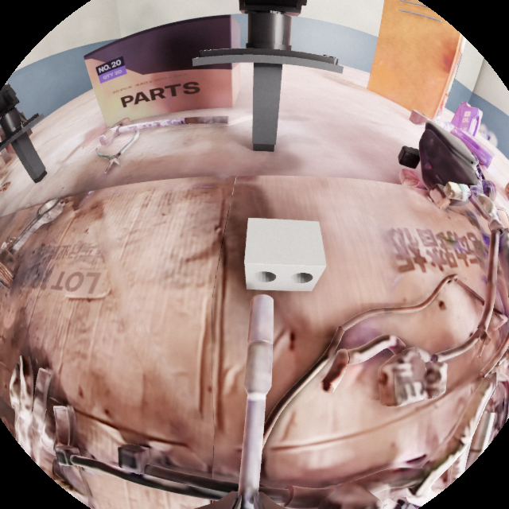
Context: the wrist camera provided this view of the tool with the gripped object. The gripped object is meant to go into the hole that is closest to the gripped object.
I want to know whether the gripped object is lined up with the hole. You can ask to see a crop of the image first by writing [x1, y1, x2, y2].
[180, 240, 340, 400]
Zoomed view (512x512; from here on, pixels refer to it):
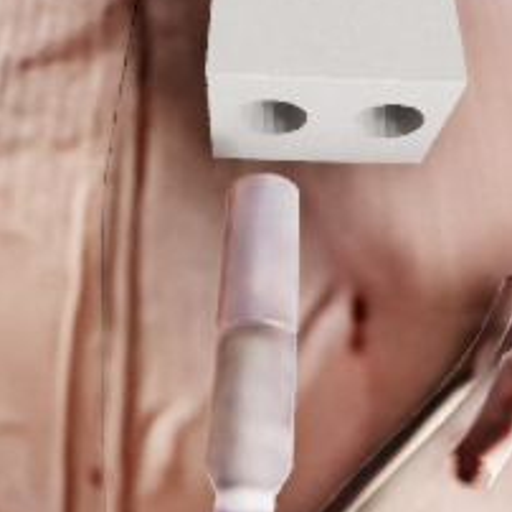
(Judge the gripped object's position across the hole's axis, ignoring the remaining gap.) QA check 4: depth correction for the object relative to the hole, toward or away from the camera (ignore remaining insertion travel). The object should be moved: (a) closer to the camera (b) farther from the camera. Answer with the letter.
a
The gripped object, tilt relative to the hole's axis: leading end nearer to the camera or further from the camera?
further
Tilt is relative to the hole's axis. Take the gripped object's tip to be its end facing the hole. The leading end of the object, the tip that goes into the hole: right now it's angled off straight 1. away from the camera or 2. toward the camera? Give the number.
1
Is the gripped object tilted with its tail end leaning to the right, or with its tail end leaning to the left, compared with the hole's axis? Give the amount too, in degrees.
1 degree left
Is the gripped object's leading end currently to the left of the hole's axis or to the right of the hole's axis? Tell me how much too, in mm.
1.0 mm left
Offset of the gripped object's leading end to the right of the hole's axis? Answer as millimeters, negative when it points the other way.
-1.0
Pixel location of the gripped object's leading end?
(263, 191)
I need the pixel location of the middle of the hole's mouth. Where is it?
(269, 118)
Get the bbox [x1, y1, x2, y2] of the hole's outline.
[231, 99, 308, 134]
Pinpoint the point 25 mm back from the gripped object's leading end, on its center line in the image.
(258, 280)
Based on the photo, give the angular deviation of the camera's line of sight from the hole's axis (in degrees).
63
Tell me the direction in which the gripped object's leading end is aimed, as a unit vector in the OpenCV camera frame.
[0.06, -0.71, 0.70]
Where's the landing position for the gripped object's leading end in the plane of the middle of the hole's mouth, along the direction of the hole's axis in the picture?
(265, 135)
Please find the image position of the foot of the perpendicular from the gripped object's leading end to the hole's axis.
(267, 177)
